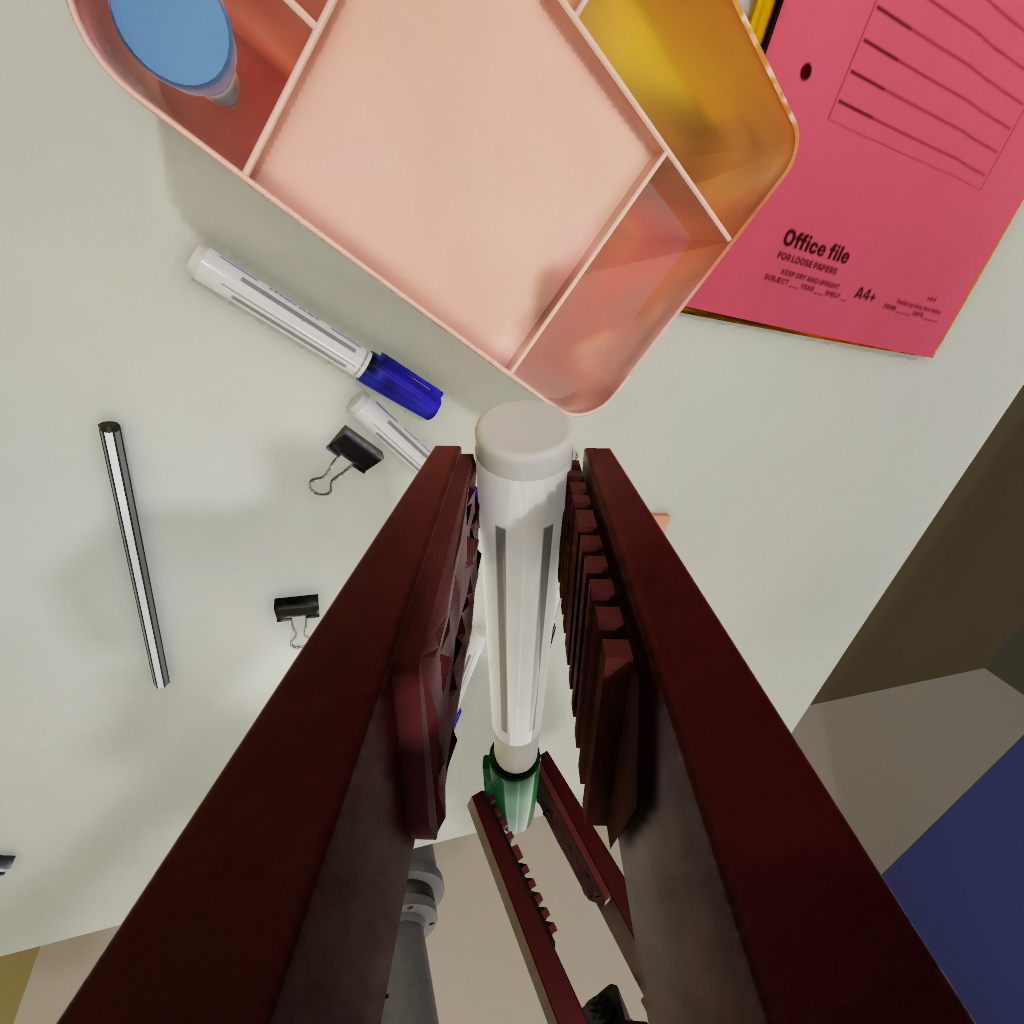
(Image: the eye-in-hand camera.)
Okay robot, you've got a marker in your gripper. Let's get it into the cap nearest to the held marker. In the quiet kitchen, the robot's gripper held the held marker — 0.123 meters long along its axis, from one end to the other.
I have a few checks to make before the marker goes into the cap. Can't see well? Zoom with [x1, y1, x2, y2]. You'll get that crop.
[420, 680, 590, 850]
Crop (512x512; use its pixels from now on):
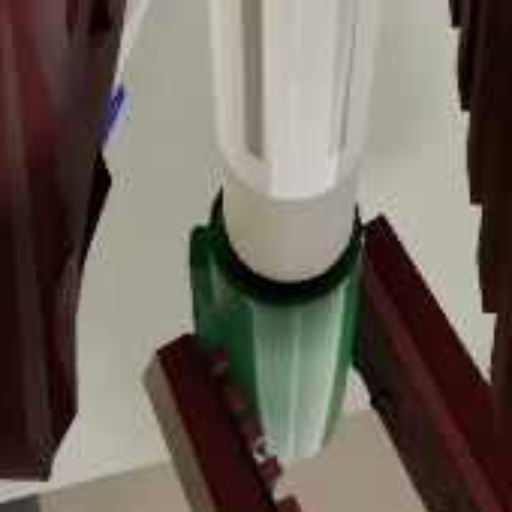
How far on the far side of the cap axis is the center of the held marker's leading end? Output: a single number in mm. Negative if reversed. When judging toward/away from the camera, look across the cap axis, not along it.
0.5
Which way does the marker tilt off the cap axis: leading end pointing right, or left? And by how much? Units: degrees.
0.6° left
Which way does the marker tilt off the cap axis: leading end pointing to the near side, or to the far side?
far side
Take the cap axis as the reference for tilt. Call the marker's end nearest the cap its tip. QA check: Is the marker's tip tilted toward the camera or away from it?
The tip is tilted 7.6° away from the camera.
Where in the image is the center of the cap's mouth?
[285, 226]
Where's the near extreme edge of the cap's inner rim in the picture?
[285, 299]
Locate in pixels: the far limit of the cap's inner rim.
[284, 159]
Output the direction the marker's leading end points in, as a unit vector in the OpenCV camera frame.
[0.00, 0.70, 0.72]
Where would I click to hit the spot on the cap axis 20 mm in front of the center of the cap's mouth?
[284, 125]
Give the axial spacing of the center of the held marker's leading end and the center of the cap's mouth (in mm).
1.5
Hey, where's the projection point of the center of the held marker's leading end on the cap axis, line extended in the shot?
[285, 219]
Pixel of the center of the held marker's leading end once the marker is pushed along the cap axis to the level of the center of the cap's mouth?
[289, 221]
